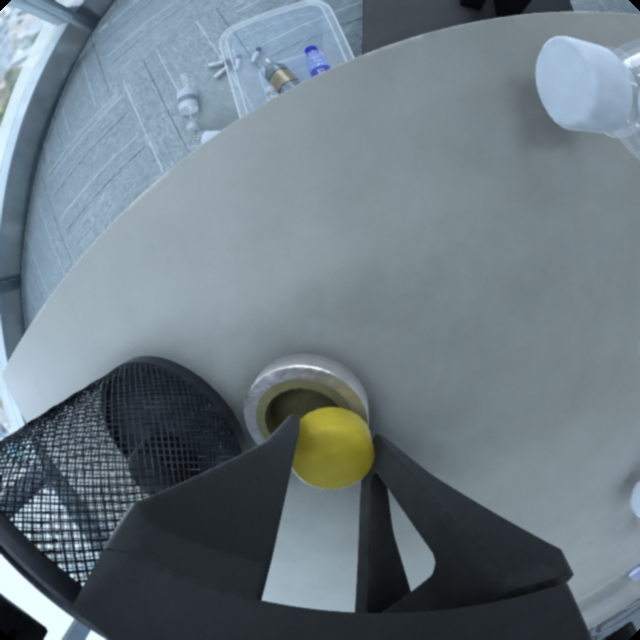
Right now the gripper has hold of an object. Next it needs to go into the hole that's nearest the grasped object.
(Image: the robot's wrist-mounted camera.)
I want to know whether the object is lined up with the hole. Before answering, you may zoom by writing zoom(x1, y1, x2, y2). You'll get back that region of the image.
zoom(190, 330, 440, 580)
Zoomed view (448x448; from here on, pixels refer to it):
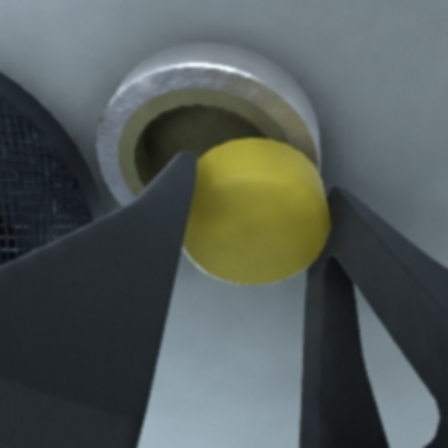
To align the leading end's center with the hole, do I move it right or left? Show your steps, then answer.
Leading end at (253, 198), hole at (204, 167)
Gap along the axis ≈ 3.1 mm
Pushed straight in, it lands at (254, 189)
Its miss has a component of 52.8 px right
Scale that way ≈ 4.82 px/mm
Offset = 52.8 / 4.82 = 11.0 mm
Final answer: left
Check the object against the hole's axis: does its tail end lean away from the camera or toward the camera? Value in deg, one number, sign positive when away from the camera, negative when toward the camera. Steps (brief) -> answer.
Leading end at (253, 198)
10 mm back along its center line: (253, 228)
If it were straight, that would be at (248, 230)
The difference has a component of 2.8 px toward the camera
At about 3.83 px/mm, that's 2.8 / 3.83 = 0.7 mm
Its tail end leans asin(0.7 / 10) = 4° that way, so its leading end points away from the camera
Final answer: -4
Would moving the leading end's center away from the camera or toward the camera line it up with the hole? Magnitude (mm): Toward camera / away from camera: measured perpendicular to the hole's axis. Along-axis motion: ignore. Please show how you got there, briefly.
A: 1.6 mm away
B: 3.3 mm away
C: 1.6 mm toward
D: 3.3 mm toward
Leading end at (253, 198), hole at (204, 167)
Gap along the axis ≈ 3.1 mm
Pushed straight in, it lands at (254, 189)
Its miss has a component of 12.3 px away from the camera
Scale that way ≈ 3.77 px/mm
Offset = 12.3 / 3.77 = 3.3 mm
Final answer: D
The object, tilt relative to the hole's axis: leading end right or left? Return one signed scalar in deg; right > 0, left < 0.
-5
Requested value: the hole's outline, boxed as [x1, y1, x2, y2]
[134, 104, 278, 222]
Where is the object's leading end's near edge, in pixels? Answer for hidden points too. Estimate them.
(266, 138)
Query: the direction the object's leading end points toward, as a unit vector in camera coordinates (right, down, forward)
[0.02, -0.22, 0.98]
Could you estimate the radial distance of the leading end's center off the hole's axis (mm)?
11.4
